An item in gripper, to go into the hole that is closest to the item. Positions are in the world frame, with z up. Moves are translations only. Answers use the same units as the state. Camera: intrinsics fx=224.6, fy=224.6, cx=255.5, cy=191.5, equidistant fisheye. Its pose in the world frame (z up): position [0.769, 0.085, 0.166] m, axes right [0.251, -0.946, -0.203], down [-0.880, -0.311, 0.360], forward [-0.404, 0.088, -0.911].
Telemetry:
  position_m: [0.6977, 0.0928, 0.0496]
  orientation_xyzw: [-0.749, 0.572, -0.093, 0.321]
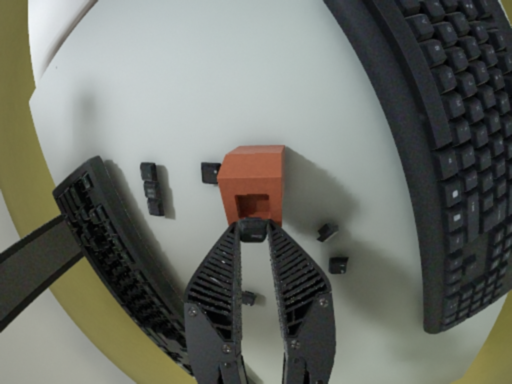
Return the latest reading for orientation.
[-0.749, 0.572, -0.093, 0.321]

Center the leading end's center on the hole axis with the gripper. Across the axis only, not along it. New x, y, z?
[0.7073, 0.0947, 0.0528]
